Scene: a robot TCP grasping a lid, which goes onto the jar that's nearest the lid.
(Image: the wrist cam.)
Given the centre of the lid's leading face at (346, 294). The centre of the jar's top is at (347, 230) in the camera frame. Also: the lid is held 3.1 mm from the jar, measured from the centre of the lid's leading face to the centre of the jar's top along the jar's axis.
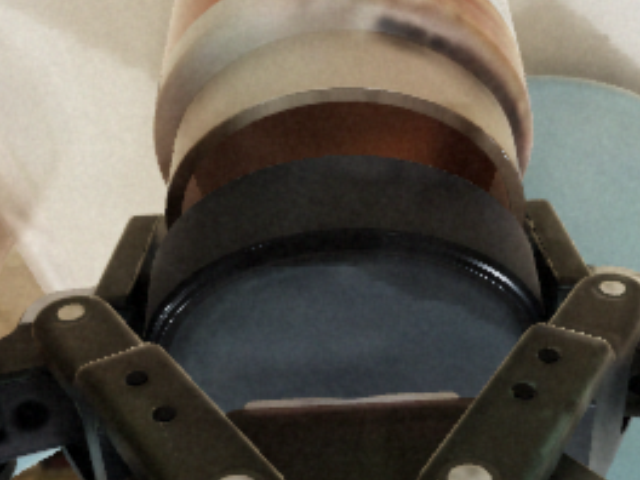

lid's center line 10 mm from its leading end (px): (347, 336)
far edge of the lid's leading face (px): (348, 396)
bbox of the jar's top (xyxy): [163, 86, 527, 336]
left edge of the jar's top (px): (165, 234)
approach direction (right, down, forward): [-0.05, -0.76, 0.65]
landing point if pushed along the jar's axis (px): (345, 282)
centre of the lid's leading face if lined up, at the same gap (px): (348, 243)
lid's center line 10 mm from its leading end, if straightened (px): (346, 336)
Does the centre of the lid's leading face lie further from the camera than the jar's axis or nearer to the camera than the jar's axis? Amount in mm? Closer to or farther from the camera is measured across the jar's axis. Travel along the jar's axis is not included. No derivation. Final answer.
further, 15.0 mm
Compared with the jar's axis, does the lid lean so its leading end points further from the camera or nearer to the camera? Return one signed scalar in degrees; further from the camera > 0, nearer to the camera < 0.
0
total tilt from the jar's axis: 1°
